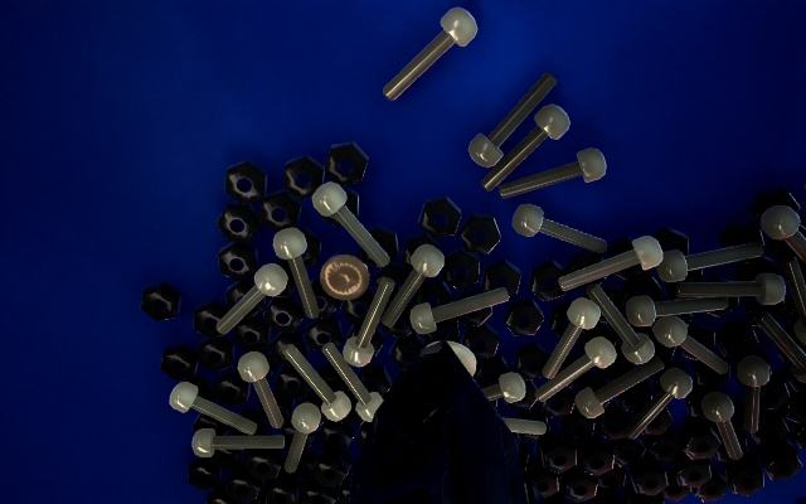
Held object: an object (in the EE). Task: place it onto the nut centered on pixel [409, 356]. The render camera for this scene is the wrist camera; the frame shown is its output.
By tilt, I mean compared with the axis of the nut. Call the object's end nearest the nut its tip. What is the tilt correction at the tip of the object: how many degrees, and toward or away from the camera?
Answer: 14° away from the camera
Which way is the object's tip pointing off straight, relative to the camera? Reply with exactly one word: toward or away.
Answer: toward
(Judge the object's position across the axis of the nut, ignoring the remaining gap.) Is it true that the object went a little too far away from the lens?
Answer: No
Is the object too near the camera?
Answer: Yes
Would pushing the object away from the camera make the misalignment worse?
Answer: No
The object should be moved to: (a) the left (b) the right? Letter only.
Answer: a
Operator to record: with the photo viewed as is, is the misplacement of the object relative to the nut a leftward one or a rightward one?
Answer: Rightward
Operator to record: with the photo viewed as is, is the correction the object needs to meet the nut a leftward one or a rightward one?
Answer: Leftward
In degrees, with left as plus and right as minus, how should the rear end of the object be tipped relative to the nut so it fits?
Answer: -11°
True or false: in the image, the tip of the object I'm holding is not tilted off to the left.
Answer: True
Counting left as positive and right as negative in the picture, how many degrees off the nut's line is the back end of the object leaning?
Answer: 11°
